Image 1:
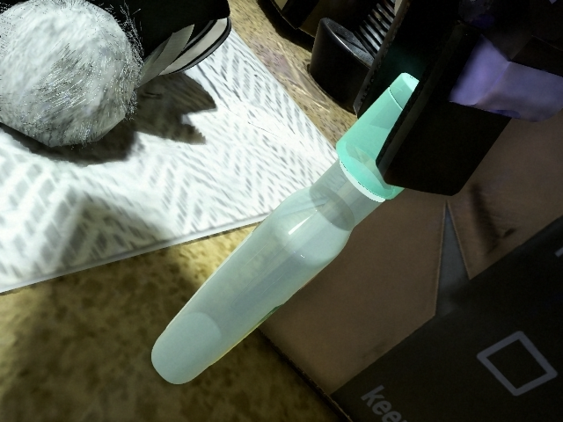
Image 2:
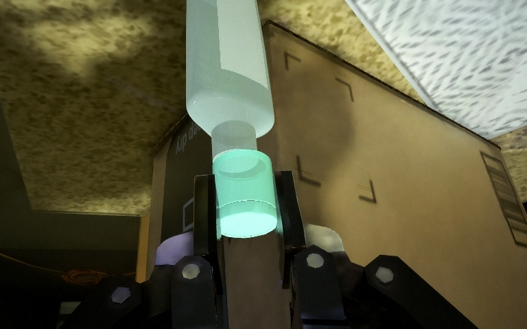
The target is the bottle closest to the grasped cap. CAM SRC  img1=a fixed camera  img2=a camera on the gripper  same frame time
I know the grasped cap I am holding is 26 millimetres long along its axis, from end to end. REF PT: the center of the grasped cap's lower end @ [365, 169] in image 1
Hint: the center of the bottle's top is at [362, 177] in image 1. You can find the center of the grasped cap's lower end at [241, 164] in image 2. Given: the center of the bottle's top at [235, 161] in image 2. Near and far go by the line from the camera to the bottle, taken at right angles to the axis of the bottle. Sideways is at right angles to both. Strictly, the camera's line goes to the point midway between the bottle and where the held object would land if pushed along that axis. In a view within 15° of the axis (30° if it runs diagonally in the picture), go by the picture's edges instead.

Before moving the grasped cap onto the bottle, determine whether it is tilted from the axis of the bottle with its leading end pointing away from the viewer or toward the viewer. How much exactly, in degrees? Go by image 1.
0 deg

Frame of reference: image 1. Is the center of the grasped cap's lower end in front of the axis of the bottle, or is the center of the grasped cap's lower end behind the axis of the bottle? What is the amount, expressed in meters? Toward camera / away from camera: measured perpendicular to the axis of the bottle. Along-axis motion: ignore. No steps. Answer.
behind, 0.002 m

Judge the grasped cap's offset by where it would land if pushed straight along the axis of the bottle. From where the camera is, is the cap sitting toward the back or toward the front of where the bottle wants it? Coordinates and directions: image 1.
back

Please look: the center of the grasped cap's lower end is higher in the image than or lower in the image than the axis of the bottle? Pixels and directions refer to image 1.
higher

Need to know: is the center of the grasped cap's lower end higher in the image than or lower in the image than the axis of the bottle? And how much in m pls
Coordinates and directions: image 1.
higher, 0.001 m

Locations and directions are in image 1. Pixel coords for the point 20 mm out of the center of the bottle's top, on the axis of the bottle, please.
[416, 126]

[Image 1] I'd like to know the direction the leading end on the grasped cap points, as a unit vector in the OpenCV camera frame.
[-0.59, 0.62, 0.52]

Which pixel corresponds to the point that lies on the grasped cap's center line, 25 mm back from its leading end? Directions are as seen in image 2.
[246, 225]

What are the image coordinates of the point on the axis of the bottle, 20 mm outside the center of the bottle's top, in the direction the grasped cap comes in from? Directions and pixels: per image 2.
[239, 208]

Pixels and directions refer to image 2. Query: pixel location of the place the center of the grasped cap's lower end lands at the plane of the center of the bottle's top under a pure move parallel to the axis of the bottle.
[241, 161]

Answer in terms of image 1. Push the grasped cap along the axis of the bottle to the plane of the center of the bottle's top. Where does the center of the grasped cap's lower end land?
[361, 173]

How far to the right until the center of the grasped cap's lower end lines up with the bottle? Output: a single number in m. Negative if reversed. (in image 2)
-0.002

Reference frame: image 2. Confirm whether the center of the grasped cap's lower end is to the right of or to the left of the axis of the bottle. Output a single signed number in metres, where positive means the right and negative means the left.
0.002
